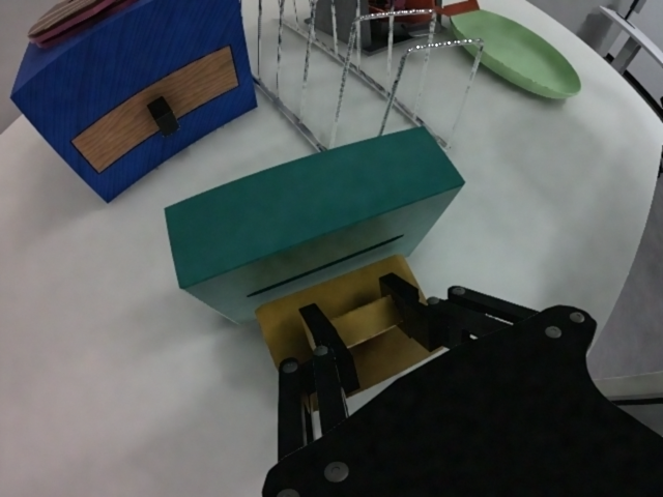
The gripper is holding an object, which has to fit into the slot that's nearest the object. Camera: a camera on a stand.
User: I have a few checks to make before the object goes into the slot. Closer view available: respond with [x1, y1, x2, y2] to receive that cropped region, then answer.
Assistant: [220, 160, 500, 440]
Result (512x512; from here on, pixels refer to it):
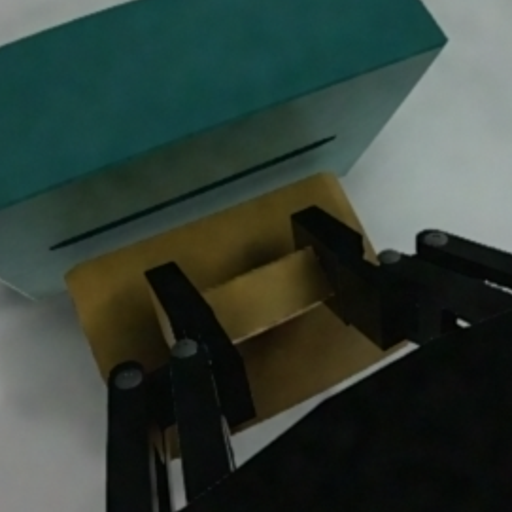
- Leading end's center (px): (204, 218)
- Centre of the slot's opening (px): (199, 191)
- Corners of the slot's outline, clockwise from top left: (47, 247), (338, 132), (332, 141), (51, 252)
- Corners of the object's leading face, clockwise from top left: (61, 269), (332, 166), (327, 172), (64, 273)
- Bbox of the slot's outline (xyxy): [47, 132, 338, 252]
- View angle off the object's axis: 75°
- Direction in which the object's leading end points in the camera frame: [-0.40, -0.85, 0.34]
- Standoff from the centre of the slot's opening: 4.4 mm
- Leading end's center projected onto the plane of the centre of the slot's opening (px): (197, 202)
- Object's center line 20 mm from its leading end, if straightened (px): (239, 296)
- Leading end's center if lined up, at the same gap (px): (207, 208)
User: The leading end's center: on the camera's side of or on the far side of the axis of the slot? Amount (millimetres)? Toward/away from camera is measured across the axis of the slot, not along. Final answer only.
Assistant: 7.6 mm to the far side
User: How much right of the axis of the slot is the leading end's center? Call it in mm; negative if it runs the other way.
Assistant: -1.5
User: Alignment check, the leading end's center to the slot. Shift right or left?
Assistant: Right
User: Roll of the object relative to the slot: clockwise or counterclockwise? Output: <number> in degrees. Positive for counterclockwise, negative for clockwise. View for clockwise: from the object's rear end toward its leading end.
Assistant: -4
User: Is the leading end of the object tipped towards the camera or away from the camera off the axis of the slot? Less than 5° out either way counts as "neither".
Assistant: neither
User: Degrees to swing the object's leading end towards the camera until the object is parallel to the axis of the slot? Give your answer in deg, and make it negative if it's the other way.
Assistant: 1
